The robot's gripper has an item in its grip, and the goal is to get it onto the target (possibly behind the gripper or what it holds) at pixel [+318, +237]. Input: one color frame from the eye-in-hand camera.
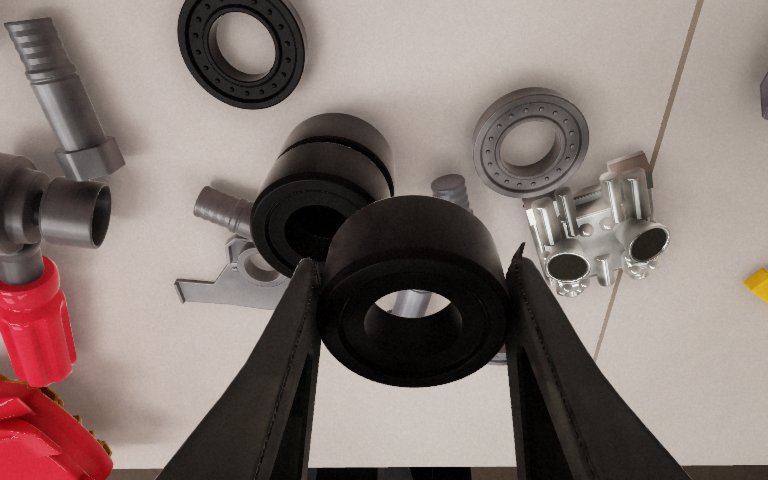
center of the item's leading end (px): (411,265)
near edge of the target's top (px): (321,176)
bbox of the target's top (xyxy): [251, 176, 387, 288]
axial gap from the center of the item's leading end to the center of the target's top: 22.4 mm
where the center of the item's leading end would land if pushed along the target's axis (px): (410,218)
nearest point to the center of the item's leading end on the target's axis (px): (307,285)
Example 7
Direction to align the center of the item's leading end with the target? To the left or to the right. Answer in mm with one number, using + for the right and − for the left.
-27.7
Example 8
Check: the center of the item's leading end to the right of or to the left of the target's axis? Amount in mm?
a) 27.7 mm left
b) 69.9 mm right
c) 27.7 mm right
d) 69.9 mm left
c
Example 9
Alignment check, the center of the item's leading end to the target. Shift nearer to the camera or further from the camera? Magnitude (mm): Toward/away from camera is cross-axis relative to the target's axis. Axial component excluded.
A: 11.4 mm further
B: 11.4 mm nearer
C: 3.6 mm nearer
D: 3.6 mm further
A
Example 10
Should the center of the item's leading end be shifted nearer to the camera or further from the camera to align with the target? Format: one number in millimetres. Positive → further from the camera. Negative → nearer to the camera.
11.4
